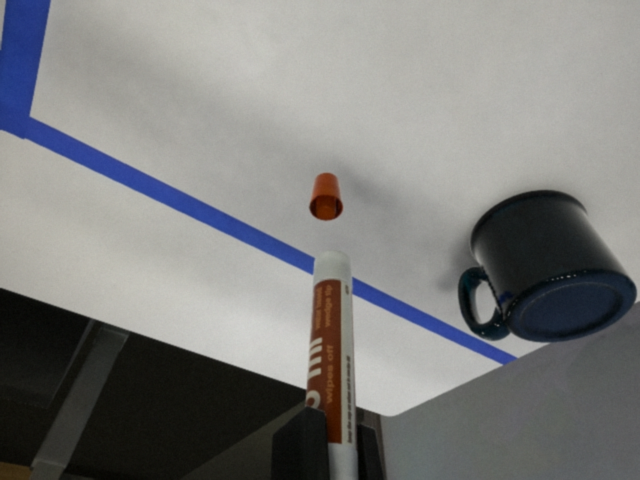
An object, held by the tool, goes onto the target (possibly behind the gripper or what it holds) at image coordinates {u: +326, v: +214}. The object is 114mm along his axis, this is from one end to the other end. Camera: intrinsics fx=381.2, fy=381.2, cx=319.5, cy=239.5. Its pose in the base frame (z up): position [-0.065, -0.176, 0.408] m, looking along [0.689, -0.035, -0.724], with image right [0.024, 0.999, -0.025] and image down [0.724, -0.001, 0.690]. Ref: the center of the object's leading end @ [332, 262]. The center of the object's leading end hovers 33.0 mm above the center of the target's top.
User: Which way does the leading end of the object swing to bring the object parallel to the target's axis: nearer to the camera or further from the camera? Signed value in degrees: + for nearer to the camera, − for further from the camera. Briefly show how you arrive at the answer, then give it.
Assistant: Leading end at [332, 262]
50 mm back along its center line: [331, 361]
If it were straight, that would be at [332, 360]
The difference has a component of 0.2 px further from the camera
At about 1.35 px/mm, that's 0.2 / 1.35 = 0.1 mm
Its tail end leans asin(0.1 / 50) = 0° that way
Answer: 0

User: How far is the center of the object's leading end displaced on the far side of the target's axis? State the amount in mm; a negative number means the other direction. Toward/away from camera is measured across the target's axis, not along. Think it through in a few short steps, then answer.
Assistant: Leading end at [332, 262], target at [326, 214]
Gap along the axis ≈ 33.0 mm
Pushed straight on, it lands at [332, 217]
Its miss has a component of 3.1 px further from the camera
Scale that way ≈ 1.45 px/mm
Offset = 3.1 / 1.45 = 2.1 mm
Answer: 2.1

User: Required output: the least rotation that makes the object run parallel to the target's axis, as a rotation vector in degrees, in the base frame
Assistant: [-1, 0, 0]

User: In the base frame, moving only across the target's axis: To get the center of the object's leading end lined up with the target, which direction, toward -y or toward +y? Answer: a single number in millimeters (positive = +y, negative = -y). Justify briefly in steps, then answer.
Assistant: Move to the right ≈ -3.7 mm, along [0.02, 1.00, 0.00]
Move further from the camera ≈ -2.1 mm, along [1.00, -0.02, 0.00]
y: -3.7 × 1.0 + -2.1 × -0.02 = -3.7 mm
Answer: -3.7

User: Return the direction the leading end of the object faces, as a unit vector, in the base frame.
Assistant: [0.00, 0.01, -1.00]

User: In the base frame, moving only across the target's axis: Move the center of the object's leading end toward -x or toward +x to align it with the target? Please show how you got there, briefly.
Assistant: Move to the right ≈ -3.7 mm, along [0.02, 1.00, 0.00]
Move further from the camera ≈ -2.1 mm, along [1.00, -0.02, 0.00]
x: -3.7 × 0.02 + -2.1 × 1.0 = -2.2 mm
Answer: -x

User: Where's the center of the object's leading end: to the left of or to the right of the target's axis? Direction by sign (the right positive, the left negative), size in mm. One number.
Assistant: 3.7

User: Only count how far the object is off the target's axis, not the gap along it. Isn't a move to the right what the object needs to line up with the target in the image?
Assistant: No
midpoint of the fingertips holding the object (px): [323, 429]
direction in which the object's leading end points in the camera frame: [0.04, -0.69, 0.72]
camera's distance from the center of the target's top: 20.2 cm
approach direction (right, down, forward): [0.02, -0.69, 0.72]
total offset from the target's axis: 4.2 mm
